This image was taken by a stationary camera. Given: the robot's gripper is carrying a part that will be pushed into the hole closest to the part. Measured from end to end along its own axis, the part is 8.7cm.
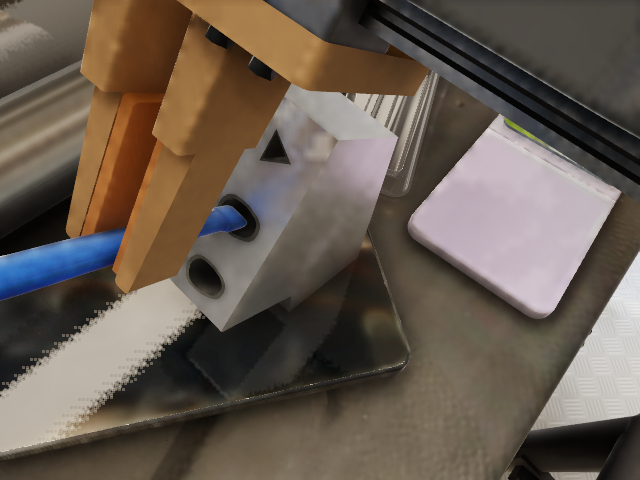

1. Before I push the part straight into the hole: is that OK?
Yes. It's lined up and straight, so push it straight in.
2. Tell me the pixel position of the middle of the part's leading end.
[239, 214]
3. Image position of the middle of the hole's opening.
[237, 219]
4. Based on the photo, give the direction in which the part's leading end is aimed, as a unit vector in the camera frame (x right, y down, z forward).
[0.50, -0.21, 0.84]
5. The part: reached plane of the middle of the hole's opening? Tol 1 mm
Yes
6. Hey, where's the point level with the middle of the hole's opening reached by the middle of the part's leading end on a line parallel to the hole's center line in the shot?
[240, 214]
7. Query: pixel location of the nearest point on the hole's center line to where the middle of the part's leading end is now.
[236, 219]
